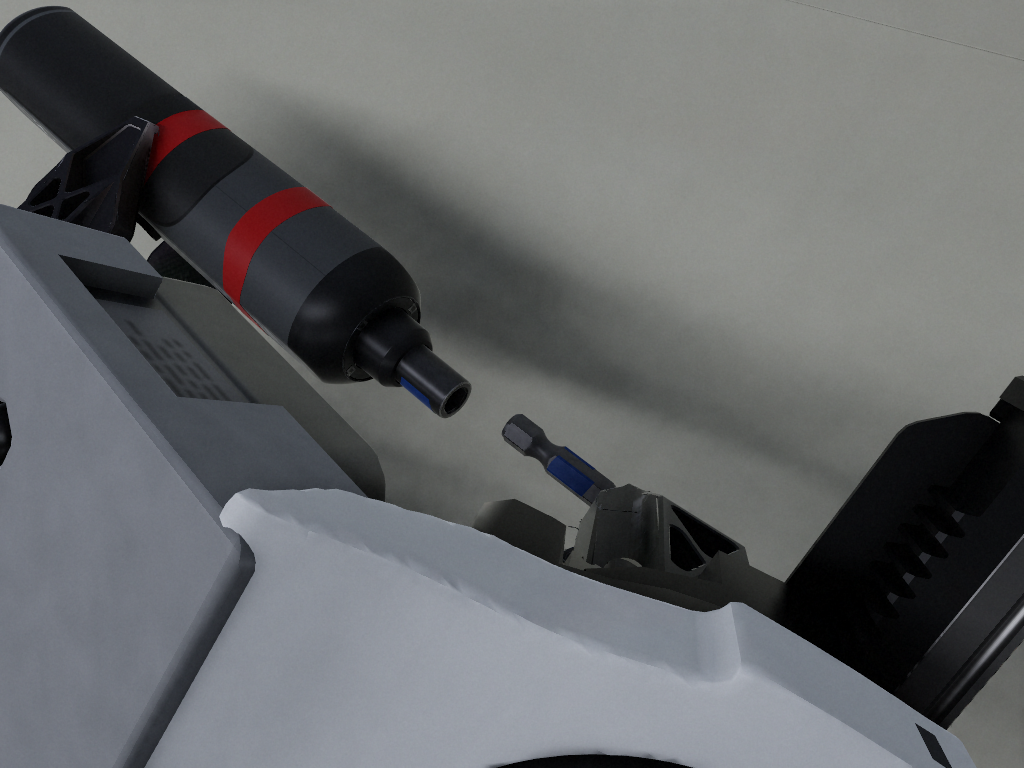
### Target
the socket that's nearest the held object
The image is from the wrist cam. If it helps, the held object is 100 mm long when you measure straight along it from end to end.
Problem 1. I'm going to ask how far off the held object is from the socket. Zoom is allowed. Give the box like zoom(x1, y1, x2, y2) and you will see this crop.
zoom(370, 310, 610, 550)
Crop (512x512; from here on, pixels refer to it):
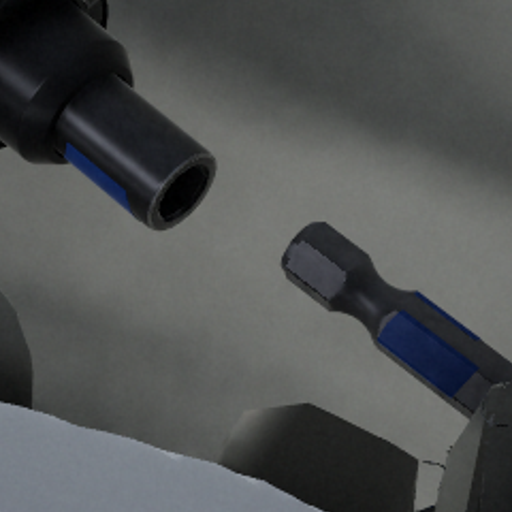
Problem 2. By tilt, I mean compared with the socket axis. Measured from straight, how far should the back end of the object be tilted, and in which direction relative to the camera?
6°, toward the camera
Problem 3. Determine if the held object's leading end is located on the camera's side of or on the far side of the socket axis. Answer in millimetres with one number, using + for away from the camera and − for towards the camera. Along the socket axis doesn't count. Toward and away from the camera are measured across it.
-3
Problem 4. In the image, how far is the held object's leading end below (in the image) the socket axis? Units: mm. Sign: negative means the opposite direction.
-3
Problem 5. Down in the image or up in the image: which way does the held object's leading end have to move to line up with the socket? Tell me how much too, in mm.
Down, 3 mm
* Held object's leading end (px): [297, 243]
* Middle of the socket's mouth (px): [183, 193]
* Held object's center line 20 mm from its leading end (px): [455, 364]
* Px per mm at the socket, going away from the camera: 4.0
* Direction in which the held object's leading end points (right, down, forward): [-0.77, -0.57, 0.28]
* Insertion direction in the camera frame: [-0.72, -0.57, 0.38]
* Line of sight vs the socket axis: 65 degrees
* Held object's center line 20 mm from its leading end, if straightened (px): [447, 366]
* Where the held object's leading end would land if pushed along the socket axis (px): [194, 159]
